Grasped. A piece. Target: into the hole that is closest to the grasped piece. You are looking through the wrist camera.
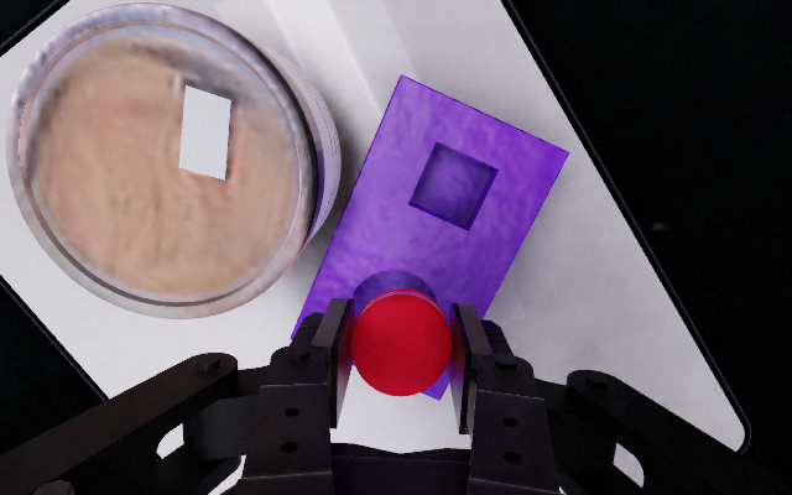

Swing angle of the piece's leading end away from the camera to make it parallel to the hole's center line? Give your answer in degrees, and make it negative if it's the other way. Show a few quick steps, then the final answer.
If it were straight, the piece would be seen about 25° from end-on
It's seen about 11° from end-on
Its rear end leans 25 - 11 = 14° nearer to the camera, so its leading end points further from the camera
Final answer: -14

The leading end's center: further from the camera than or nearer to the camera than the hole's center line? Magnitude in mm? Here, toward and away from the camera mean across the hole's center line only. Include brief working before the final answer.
Leading end at (401, 336), hole at (393, 314)
Gap along the axis ≈ 22.4 mm
Pushed straight in, it lands at (402, 310)
Its miss has a component of 4.4 px nearer to the camera
Scale that way ≈ 2.61 px/mm
Offset = 4.4 / 2.61 = 1.7 mm
Final answer: 1.7 mm nearer

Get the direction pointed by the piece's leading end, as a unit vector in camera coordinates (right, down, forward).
[0.02, -0.01, 1.00]
